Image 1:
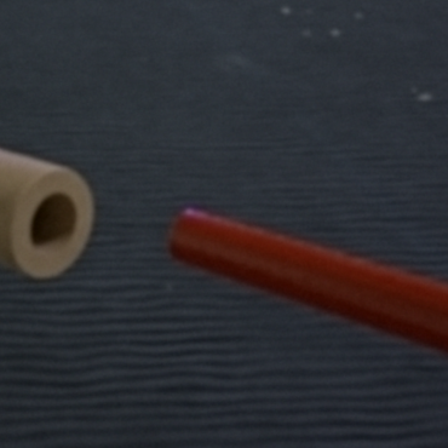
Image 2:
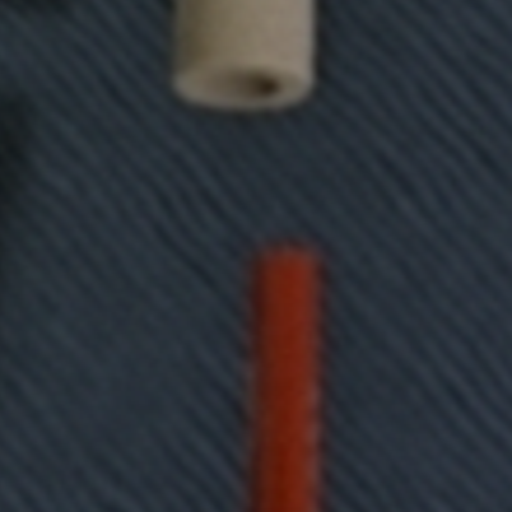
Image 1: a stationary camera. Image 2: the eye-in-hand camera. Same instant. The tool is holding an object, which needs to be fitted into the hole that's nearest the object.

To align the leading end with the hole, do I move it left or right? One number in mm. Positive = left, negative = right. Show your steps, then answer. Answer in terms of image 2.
Leading end at (284, 256), hole at (242, 87)
Gap along the axis ≈ 20.9 mm
Pushed straight in, it lands at (286, 85)
Its miss has a component of 43.5 px right
Scale that way ≈ 8.34 px/mm
Offset = 43.5 / 8.34 = 5.2 mm
Final answer: 5.2

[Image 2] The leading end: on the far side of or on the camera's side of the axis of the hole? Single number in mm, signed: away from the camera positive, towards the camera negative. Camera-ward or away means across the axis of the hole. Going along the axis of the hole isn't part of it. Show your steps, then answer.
Image 2: leading end at (284, 256), hole at (242, 87)
Image 1: leading end at (185, 236), hole at (53, 223)
Let g be the gap along the axis, d the offset away from image 2's camera, and s the offset to the right in image 2
s ≈ 5.2 mm
In image 2 it looks 19.5 mm out along the axis: 0.94 g + 0.33 d - 0.01 s = 19.5
In image 1 it looks -4.0 mm across the axis (down is positive): 0.76 d - 0.65 s = -4.0
Solving: g = 21.1 mm, d = -0.8 mm
Final answer: -0.8

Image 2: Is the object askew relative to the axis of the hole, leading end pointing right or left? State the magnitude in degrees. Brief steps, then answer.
Leading end at (284, 256)
10 mm back along its center line: (283, 343)
If it were straight, that would be at (283, 343)
The difference has a component of 0.2 px right
At about 8.82 px/mm, that's 0.2 / 8.82 = 0.0 mm
Its rear end leans asin(0.0 / 10) = 0° that way
Final answer: 0 degrees
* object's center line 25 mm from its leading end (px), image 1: (347, 287)
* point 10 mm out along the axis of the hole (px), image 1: (102, 240)
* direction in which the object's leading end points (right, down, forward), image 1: [-0.77, -0.16, 0.62]
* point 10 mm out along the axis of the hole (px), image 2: (241, 167)
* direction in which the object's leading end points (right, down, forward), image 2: [0.00, -0.96, 0.27]
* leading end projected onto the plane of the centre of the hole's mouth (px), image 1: (78, 203)

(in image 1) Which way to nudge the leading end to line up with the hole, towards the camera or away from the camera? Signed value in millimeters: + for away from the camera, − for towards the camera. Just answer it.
-3.5

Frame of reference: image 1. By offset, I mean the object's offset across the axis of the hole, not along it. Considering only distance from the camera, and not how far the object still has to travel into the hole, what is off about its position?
It is too far from the camera
